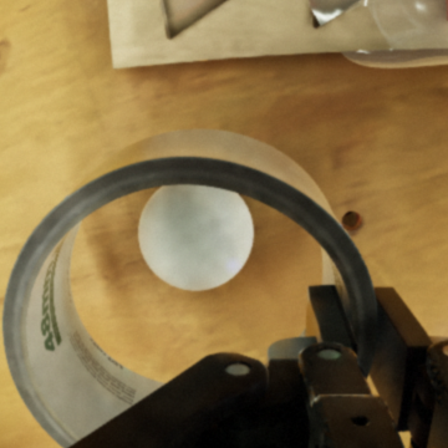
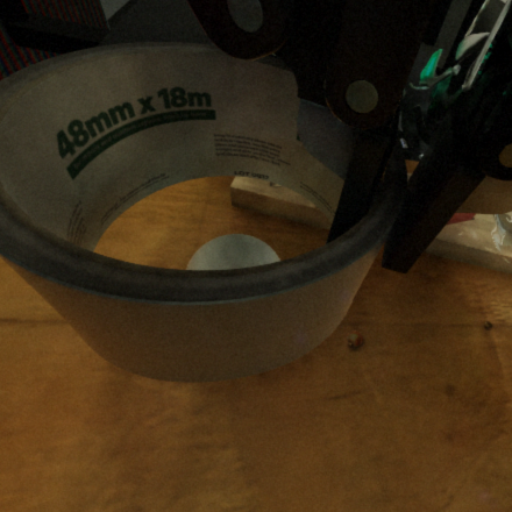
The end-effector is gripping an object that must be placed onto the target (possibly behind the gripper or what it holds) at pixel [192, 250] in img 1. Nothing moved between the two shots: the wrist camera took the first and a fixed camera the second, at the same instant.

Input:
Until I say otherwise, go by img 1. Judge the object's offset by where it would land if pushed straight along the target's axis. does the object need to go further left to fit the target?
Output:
yes
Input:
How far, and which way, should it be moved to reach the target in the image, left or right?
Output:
1.7 mm left
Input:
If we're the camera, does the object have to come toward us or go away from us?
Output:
toward us
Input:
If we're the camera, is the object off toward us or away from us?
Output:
away from us
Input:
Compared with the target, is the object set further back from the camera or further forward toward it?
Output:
Further back
